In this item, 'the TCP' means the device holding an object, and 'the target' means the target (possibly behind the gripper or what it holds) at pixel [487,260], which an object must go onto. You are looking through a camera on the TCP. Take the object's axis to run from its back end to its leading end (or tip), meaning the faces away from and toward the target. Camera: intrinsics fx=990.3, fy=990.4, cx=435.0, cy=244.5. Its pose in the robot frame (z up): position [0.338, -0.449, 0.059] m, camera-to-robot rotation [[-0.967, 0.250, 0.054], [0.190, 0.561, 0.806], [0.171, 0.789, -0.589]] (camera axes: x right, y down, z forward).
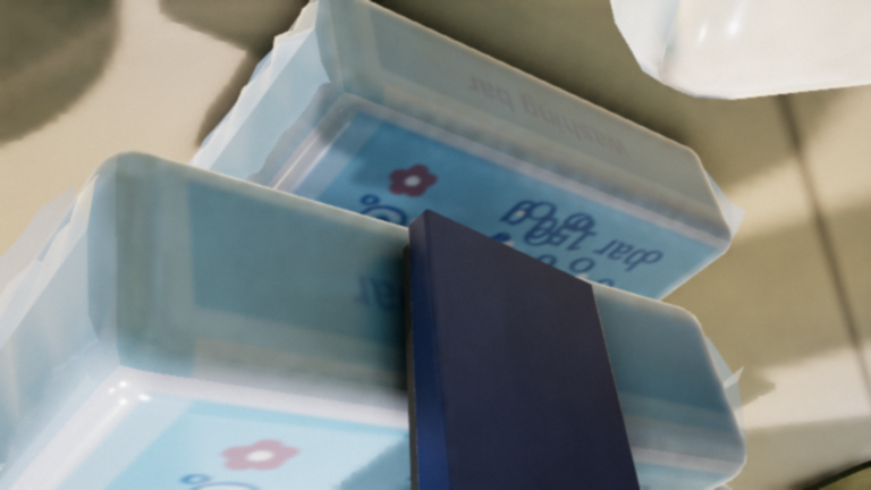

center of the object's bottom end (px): [362, 325]
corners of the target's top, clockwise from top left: [345, 98], [737, 249], [578, 366], [202, 273]
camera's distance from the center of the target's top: 18.8 cm
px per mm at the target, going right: 5.3
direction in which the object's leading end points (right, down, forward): [-0.18, -0.82, 0.55]
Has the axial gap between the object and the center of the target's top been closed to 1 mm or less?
no
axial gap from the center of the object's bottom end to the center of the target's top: 29.4 mm
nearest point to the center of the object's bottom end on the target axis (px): [521, 397]
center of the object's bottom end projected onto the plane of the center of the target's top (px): [339, 174]
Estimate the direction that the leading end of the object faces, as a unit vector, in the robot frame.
[0.00, -0.05, -1.00]
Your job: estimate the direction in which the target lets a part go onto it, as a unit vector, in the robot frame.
[0.00, 0.00, -1.00]
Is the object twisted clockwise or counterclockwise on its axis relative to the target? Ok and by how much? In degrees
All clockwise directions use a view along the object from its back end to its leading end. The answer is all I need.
1° clockwise
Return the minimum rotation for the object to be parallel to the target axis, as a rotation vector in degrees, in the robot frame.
[3, 0, 0]
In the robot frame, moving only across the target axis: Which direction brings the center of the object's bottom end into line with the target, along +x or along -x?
-x
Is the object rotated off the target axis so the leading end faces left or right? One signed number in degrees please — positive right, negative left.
0
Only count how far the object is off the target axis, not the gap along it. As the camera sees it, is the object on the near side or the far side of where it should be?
the near side
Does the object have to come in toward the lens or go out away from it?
out
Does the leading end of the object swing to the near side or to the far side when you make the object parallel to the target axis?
far side
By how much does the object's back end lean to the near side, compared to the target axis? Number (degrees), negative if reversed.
-3
